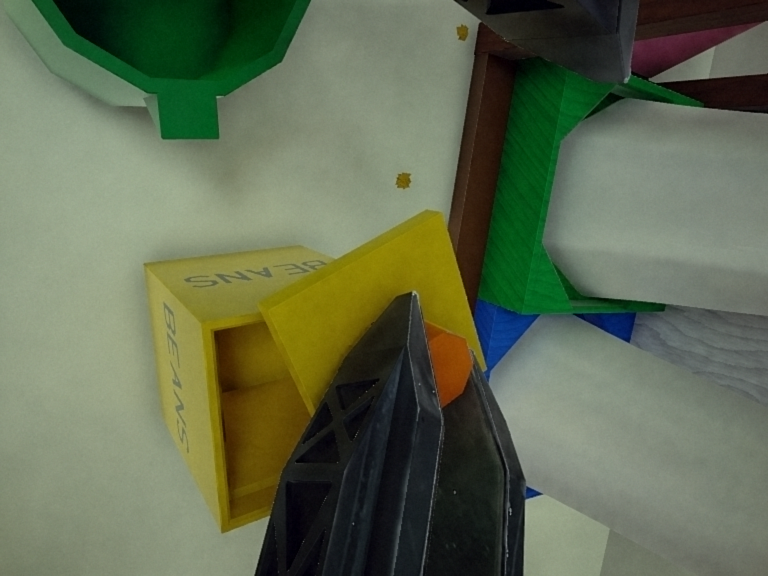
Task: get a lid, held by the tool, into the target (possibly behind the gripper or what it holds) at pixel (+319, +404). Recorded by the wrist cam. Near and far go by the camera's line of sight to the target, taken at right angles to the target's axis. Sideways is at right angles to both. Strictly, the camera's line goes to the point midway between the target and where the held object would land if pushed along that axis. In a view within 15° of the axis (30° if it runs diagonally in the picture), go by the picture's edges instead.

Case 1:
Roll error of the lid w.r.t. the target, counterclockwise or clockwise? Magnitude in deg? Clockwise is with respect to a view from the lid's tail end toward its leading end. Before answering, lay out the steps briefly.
Across its leading end, its midline runs from [295, 385] to [445, 289]
Matched to the target, that would run from [287, 353] to [449, 318]
So it's rolled about 21° counterclockwise
Answer: counterclockwise, 21°

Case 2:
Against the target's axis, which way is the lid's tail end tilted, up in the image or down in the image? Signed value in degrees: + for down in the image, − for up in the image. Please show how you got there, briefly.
Leading end at [375, 334]
20 mm back along its center line: [424, 362]
If it were straight, that would be at [425, 362]
The difference has a component of 0.5 px down in the image
At about 4.72 px/mm, that's 0.5 / 4.72 = 0.1 mm
Its tail end leans asin(0.1 / 20) = 0° that way
Answer: 0

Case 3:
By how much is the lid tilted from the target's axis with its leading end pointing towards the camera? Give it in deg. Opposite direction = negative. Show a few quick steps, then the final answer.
If it were straight, the lid would be seen about 37° from end-on
It's seen about 37° from end-on
Its tail end leans 37 - 37 = 0°
Answer: 0

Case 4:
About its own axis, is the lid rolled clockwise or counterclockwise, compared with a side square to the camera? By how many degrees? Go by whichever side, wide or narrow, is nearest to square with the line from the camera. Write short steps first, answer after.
Across its leading end, its midline runs from [295, 385] to [445, 289]
Square to the camera, that would run from [328, 417] to [421, 253]
So it's rolled about 34° clockwise
Answer: clockwise, 34°
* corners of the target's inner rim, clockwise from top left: [212, 330], [401, 295], [400, 460], [230, 524]
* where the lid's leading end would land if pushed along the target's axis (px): [365, 328]
